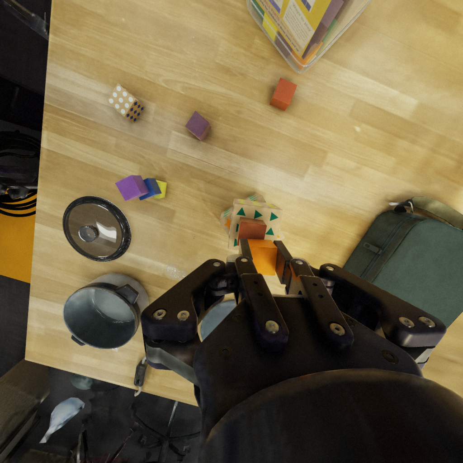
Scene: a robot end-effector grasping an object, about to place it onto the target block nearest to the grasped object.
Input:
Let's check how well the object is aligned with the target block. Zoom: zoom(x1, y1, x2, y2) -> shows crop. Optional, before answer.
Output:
zoom(210, 200, 310, 300)
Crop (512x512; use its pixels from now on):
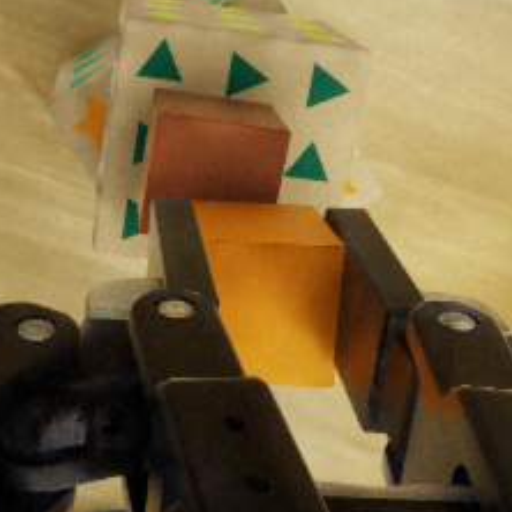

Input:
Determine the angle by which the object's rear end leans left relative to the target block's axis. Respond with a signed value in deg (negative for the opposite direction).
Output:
-3

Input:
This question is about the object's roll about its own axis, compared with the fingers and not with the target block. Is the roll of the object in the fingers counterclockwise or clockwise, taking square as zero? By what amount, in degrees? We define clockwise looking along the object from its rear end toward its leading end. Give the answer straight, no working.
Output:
0°

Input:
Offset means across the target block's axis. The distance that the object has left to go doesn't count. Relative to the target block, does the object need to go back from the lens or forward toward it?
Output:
Forward toward the lens, 16.3 mm.

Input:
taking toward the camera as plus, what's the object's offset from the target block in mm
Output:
-16.3 mm

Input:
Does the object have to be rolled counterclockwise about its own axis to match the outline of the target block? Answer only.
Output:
No

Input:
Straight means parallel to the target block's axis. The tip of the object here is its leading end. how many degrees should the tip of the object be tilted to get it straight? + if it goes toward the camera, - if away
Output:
+2°

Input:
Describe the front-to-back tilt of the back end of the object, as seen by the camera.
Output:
Leaning toward the camera

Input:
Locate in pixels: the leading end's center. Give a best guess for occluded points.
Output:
(242, 265)

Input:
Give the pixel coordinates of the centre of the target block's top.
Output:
(214, 183)

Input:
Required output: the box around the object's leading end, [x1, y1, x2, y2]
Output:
[172, 199, 314, 329]

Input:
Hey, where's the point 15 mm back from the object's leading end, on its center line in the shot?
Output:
(256, 293)

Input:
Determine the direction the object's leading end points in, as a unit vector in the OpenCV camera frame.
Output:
[-0.02, -0.22, 0.97]

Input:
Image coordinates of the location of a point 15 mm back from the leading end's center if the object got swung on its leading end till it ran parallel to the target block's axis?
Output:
(252, 296)
